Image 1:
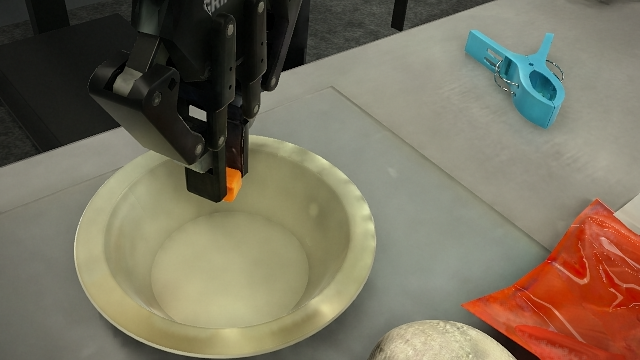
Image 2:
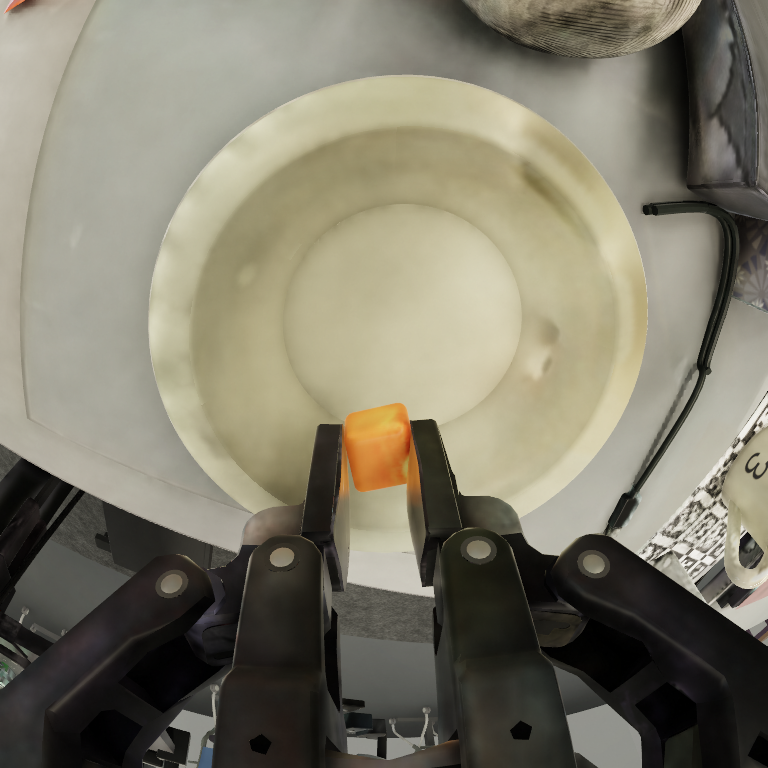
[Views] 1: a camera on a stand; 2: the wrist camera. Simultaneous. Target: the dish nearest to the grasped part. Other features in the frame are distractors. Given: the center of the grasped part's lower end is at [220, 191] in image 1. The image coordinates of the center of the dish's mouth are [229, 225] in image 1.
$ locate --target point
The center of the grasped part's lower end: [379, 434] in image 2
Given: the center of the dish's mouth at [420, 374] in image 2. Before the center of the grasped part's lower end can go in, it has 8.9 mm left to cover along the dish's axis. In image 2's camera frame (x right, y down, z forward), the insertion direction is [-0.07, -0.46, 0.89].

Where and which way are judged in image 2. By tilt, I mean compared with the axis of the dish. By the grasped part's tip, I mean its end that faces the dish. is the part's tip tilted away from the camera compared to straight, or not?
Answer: no

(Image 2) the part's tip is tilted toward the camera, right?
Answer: yes

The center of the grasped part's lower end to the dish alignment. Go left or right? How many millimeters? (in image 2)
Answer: right, 14.3 mm

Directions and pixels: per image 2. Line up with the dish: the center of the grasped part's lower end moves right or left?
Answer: right

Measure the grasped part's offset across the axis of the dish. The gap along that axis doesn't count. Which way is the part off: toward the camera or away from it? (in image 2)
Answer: Away from the camera, 10.8 mm.

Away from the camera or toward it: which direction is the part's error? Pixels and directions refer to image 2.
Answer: Away from the camera.

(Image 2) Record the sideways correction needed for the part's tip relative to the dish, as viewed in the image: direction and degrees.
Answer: Left, 2°

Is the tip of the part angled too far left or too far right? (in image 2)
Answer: Too far right
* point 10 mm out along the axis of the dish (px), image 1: [229, 212]
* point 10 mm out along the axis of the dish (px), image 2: [426, 391]
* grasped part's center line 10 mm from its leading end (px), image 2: [381, 459]
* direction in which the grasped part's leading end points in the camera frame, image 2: [-0.05, -0.55, 0.83]
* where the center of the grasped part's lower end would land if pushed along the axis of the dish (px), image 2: [377, 416]
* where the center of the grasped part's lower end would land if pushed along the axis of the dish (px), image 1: [221, 202]

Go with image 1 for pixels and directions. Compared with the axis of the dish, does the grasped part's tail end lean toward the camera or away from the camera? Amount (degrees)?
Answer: away, 4°
